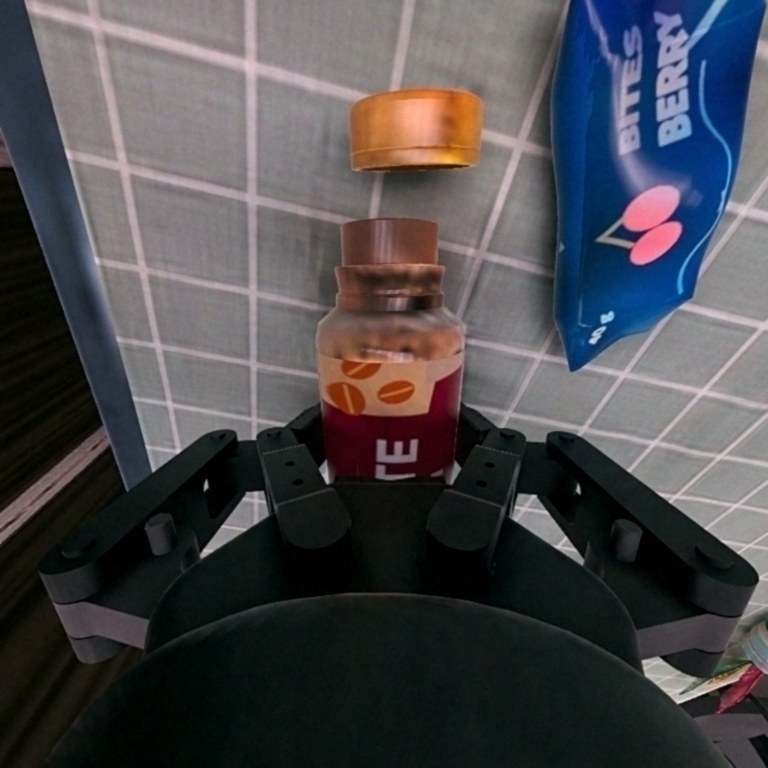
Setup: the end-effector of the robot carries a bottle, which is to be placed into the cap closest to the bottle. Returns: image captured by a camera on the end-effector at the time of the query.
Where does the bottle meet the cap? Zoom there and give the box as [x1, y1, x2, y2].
[210, 90, 630, 510]
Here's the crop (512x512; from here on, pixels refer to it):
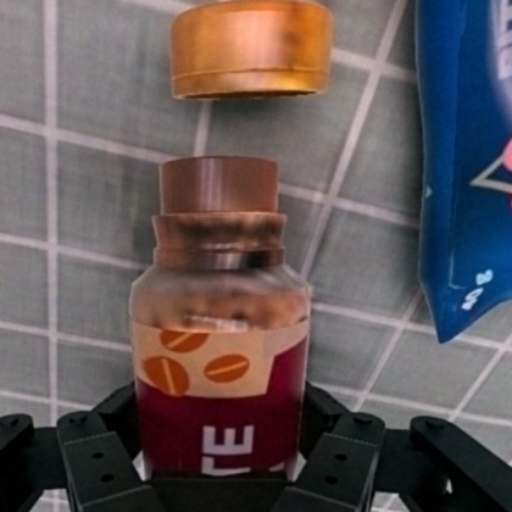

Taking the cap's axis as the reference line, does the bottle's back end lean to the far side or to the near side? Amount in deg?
Near side, 13 degrees

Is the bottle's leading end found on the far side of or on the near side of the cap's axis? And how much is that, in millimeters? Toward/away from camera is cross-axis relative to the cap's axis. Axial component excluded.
Unclear from this view: probably between 6.0 mm to the near side and 15.0 mm to the far side. I'd look again from closer, or from another side.

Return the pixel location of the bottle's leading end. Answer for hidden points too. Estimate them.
(218, 165)

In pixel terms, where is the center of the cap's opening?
(248, 95)

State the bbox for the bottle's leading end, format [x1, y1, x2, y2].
[159, 155, 278, 173]

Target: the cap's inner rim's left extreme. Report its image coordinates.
(181, 97)

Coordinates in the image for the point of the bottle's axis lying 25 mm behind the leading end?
(219, 259)

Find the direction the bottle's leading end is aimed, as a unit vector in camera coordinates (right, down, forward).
[-0.01, -0.95, -0.33]

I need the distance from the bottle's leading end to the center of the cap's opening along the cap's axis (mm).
15.8 mm

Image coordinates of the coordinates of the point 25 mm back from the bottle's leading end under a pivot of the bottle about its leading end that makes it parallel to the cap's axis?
(220, 255)

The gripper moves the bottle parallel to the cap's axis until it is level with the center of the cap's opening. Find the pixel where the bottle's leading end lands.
(217, 96)
